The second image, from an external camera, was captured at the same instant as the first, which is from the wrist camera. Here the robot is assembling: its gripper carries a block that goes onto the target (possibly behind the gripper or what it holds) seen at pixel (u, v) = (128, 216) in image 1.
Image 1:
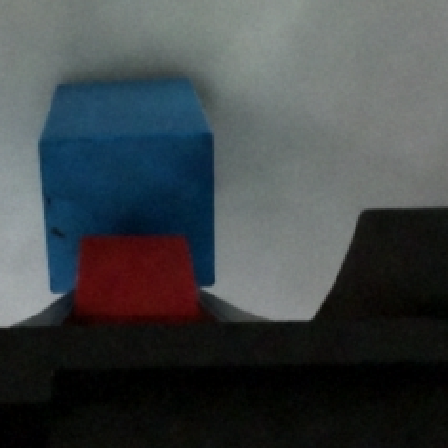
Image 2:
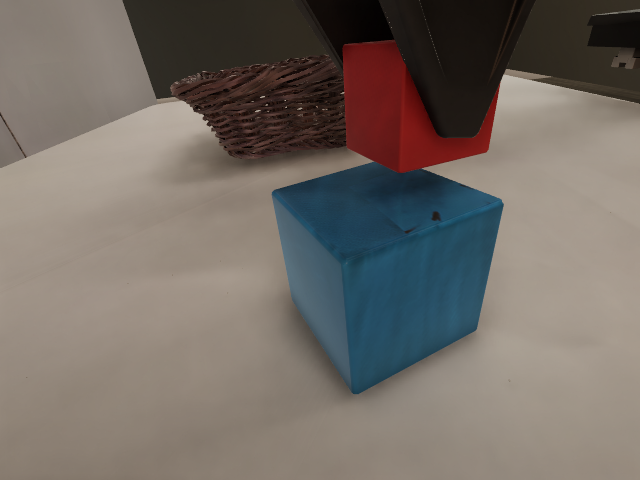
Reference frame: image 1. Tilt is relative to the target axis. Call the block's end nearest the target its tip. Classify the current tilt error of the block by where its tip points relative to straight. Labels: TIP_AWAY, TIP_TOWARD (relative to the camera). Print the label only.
TIP_TOWARD
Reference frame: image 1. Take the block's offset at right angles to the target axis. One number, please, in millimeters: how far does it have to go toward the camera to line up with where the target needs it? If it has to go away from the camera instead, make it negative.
+14.0 mm
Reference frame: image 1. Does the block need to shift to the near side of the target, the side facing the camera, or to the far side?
near
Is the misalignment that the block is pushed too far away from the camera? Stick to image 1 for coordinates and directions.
Yes
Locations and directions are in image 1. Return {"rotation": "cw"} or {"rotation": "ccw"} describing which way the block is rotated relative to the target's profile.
{"rotation": "cw"}
